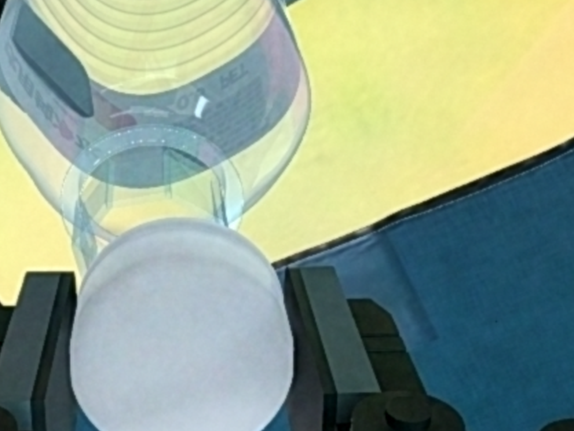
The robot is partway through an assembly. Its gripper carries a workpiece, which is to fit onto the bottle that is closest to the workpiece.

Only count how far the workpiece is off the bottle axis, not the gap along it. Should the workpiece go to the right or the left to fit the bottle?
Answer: It should go to the left.
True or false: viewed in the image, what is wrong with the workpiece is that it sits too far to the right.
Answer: True
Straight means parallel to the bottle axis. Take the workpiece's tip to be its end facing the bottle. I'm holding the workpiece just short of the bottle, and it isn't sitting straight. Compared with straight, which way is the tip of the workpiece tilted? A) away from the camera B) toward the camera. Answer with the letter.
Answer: A
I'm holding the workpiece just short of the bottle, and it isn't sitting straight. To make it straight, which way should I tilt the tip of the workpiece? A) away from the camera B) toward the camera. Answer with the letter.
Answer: B
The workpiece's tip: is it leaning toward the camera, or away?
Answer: away
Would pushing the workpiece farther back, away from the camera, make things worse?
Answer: Yes
